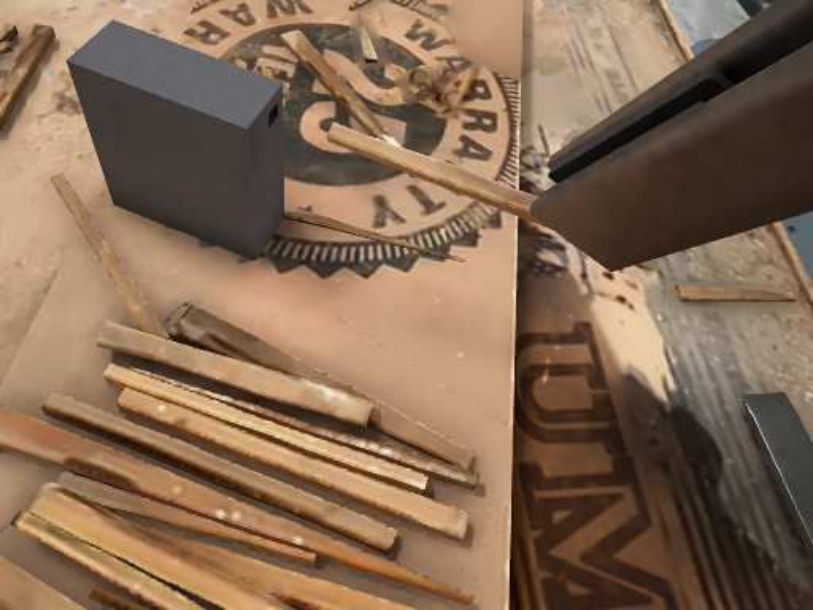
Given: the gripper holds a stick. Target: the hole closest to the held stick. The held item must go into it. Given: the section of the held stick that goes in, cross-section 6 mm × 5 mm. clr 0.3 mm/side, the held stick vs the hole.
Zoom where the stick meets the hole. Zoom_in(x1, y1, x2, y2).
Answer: zoom_in(190, 0, 460, 270)
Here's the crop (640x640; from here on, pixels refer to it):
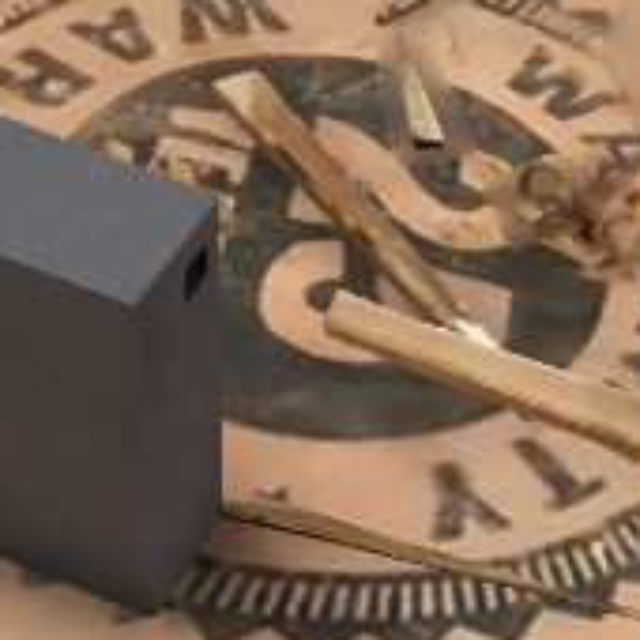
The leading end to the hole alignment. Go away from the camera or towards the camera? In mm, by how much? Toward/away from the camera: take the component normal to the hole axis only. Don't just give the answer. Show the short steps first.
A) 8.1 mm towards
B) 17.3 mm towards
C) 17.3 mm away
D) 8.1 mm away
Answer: Leading end at [333, 312], hole at [196, 273]
Gap along the axis ≈ 20.7 mm
Pushed straight in, it lands at [177, 254]
Its miss has a component of 24.0 px towards the camera
Scale that way ≈ 2.95 px/mm
Offset = 24.0 / 2.95 = 8.1 mm
=> D
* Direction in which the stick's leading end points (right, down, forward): [-0.92, -0.37, 0.09]
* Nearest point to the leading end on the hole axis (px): [345, 329]
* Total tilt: 1°
